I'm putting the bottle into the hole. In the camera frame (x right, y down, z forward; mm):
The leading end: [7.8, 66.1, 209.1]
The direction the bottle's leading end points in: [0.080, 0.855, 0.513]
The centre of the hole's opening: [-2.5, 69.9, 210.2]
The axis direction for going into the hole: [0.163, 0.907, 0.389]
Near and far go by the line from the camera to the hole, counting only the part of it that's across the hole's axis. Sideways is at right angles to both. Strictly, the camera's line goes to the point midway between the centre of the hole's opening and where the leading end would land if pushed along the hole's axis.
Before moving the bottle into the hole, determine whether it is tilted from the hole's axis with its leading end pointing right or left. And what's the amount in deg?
4° left
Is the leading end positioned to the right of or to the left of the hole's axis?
Right
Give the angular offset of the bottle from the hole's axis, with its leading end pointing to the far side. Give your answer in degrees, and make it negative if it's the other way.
8
